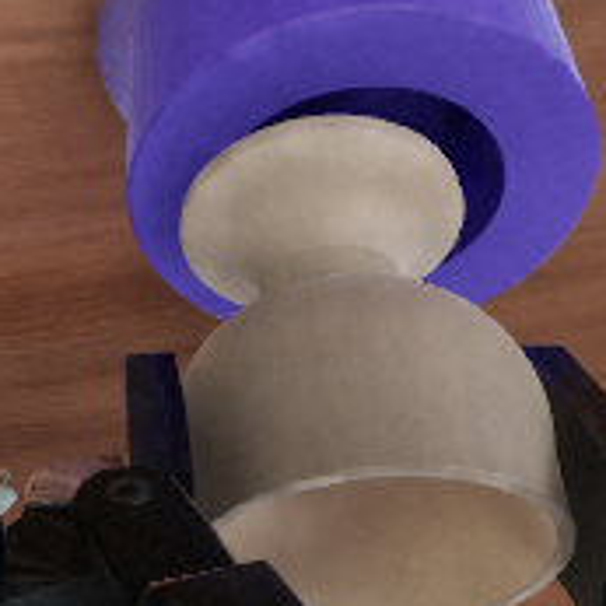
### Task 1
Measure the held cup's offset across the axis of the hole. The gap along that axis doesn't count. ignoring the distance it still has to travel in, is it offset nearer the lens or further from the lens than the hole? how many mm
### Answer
nearer the lens, 3.0 mm
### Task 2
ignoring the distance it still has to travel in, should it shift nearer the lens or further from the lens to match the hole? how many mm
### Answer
further from the lens, 3.0 mm
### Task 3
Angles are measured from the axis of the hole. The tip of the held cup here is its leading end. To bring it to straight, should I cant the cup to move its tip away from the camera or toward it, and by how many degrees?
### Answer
Tip away from the camera, 3°
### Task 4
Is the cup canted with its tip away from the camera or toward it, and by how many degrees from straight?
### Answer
Tip toward the camera, 3°
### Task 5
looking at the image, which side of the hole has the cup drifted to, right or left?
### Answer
left
